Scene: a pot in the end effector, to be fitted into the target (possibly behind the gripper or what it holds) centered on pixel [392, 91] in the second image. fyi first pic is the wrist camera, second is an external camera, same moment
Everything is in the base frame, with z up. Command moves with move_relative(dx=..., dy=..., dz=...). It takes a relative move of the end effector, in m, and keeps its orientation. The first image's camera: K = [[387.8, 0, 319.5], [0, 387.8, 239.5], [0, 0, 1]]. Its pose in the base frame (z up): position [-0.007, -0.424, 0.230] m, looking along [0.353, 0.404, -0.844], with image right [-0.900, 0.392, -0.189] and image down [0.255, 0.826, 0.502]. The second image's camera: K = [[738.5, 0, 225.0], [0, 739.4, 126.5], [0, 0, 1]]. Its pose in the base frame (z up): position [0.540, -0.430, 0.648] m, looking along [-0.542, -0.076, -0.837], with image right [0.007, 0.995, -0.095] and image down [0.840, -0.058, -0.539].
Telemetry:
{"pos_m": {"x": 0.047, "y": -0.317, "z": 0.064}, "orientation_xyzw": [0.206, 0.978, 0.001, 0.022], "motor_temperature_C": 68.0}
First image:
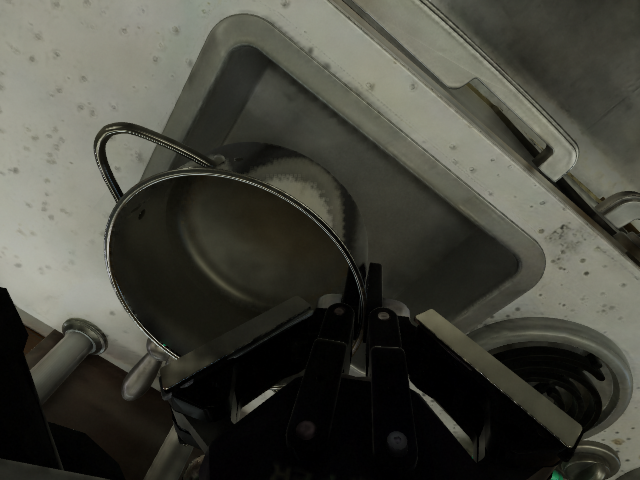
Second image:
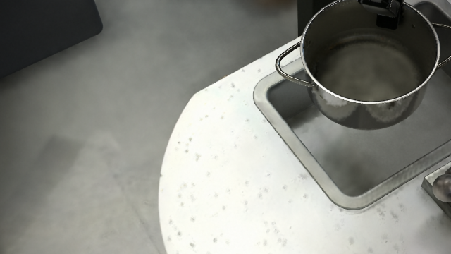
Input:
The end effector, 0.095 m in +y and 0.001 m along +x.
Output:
move_relative(dx=0.001, dy=0.095, dz=0.000)
